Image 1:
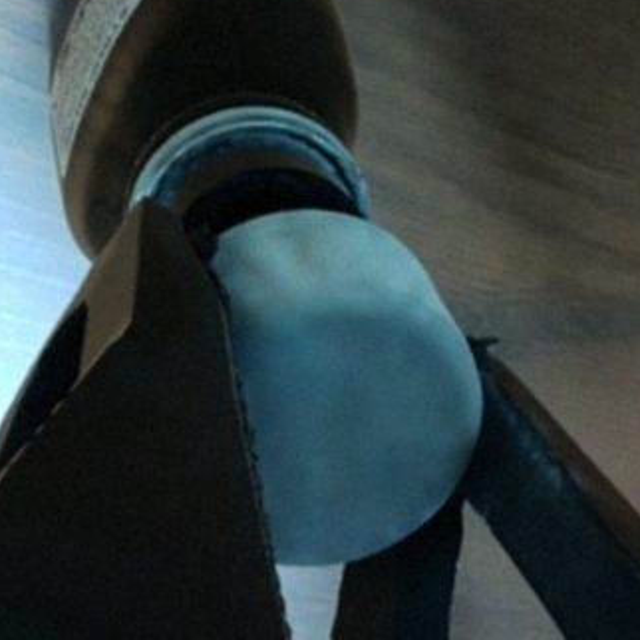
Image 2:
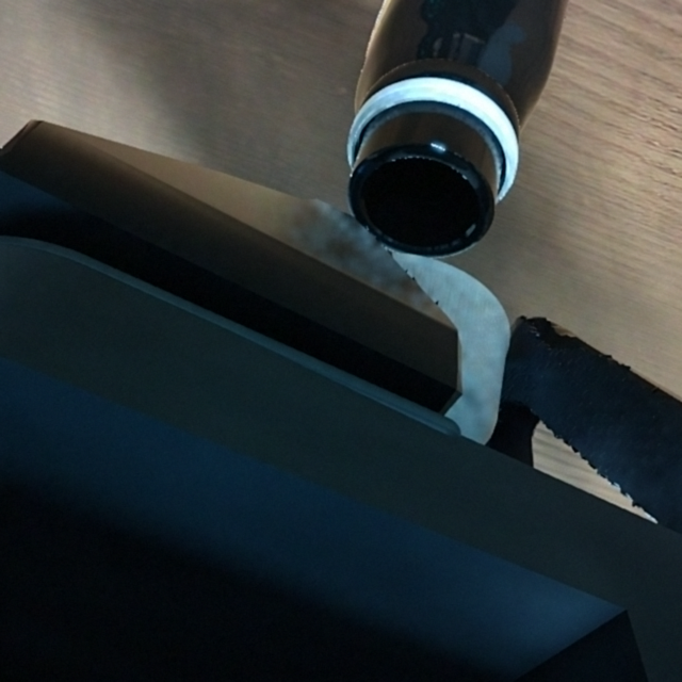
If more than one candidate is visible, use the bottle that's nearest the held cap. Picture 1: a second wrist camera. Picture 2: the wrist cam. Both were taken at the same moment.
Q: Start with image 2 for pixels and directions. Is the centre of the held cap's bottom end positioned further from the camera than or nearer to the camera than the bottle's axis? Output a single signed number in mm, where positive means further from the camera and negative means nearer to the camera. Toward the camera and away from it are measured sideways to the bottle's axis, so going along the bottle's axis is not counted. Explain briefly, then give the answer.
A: Image 2: leading end at (406, 325), bottle at (419, 207)
Image 1: leading end at (294, 350), bottle at (269, 270)
Let g be the gap along the axis, d the offset away from image 2's camera, and s the offset to the right in image 2
s ≈ 2.1 mm
In image 2 it looks 16.9 mm out along the axis: 0.67 g + 0.74 d - 0.01 s = 16.9
In image 1 it looks 8.0 mm out along the axis: 0.45 g - 0.77 d - 0.46 s = 8.0
Solving: g = 23.2 mm, d = 1.9 mm
Answer: 1.9
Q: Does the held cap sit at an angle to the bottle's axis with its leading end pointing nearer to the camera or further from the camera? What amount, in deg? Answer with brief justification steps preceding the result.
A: Leading end at (406, 325)
10 mm back along its center line: (393, 380)
If it were straight, that would be at (394, 380)
The difference has a component of 0.2 px nearer to the camera
At about 4.12 px/mm, that's 0.2 / 4.12 = 0.0 mm
Its back end leans asin(0.0 / 10) = 0° that way
Answer: 0°
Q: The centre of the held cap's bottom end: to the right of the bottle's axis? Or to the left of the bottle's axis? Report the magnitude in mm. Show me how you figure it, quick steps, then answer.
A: Leading end at (406, 325), bottle at (419, 207)
Gap along the axis ≈ 23.2 mm
Pushed straight on, it lands at (430, 218)
Its miss has a component of 13.1 px to the right
Scale that way ≈ 6.12 px/mm
Offset = 13.1 / 6.12 = 2.1 mm
Answer: Right, 2.1 mm
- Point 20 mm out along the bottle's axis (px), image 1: (305, 354)
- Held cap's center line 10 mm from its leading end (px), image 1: (316, 401)
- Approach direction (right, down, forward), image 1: [-0.22, -0.35, 0.91]
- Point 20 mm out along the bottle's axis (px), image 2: (397, 297)
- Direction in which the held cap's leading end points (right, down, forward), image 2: [0.23, -0.77, 0.60]
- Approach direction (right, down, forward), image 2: [0.22, -0.77, 0.59]
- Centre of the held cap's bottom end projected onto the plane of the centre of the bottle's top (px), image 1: (253, 253)
